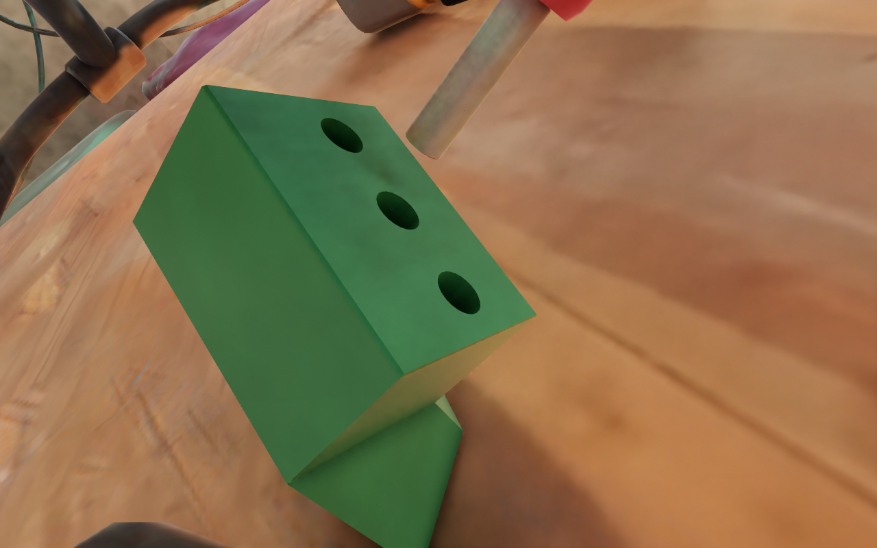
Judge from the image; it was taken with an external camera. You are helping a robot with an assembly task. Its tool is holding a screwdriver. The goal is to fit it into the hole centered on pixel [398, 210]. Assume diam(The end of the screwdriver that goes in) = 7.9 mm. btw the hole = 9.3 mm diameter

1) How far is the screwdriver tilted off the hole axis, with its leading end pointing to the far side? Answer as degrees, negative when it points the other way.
-7
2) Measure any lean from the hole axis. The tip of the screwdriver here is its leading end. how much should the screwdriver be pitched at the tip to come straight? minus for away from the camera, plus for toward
-7°
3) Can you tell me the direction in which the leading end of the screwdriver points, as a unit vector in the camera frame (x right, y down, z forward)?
[-0.58, 0.70, 0.41]
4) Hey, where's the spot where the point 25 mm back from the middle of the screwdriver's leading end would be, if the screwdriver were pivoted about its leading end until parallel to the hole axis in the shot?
(512,34)
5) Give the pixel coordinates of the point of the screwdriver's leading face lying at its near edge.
(417,150)
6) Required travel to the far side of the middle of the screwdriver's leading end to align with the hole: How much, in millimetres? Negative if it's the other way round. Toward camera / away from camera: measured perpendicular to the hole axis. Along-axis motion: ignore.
-6.7
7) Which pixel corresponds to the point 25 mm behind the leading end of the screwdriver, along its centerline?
(508,27)
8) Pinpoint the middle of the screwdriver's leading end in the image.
(422,146)
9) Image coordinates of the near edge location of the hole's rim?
(390,220)
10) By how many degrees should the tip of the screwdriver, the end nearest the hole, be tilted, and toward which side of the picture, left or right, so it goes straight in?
3° to the left
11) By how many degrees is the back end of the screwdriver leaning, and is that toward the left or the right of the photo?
3°, toward the left.
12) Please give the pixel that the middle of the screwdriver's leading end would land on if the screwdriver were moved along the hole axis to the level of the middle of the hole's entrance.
(392,183)
